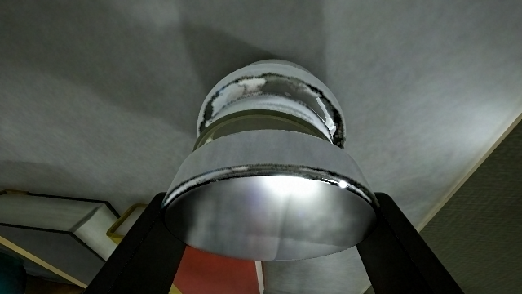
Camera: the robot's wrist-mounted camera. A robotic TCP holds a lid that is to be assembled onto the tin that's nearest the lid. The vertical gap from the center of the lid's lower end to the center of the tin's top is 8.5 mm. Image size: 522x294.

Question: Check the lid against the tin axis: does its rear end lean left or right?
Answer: right
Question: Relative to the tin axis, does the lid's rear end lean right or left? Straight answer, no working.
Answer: right
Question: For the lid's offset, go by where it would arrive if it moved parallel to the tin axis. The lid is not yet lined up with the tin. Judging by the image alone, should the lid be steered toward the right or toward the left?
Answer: Toward the left
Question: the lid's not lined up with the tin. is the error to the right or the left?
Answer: to the right
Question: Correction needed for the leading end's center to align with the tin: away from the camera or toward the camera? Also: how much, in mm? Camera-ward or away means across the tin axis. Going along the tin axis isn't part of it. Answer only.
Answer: toward, 0.3 mm
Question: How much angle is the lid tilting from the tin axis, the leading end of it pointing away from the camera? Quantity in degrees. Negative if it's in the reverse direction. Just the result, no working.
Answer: -8
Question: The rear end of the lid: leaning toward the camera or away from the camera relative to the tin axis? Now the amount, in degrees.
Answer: away, 8 degrees
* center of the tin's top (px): (262, 180)
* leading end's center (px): (267, 199)
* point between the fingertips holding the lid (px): (268, 198)
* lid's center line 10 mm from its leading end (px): (267, 227)
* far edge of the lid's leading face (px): (261, 231)
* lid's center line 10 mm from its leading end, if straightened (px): (264, 225)
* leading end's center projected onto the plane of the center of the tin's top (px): (269, 182)
